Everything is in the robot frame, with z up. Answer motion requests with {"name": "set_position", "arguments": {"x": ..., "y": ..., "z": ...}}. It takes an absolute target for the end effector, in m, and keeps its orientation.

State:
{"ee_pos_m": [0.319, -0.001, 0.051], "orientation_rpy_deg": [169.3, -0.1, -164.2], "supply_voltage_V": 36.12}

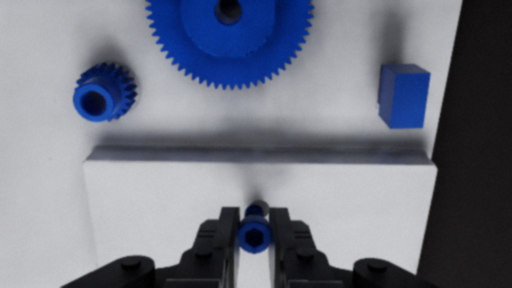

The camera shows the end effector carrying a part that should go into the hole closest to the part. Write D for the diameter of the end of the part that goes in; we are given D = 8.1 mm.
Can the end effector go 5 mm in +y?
{"name": "set_position", "arguments": {"x": 0.319, "y": 0.004, "z": 0.051}}

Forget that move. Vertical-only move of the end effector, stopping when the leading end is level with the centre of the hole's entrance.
{"name": "set_position", "arguments": {"x": 0.319, "y": -0.001, "z": 0.048}}
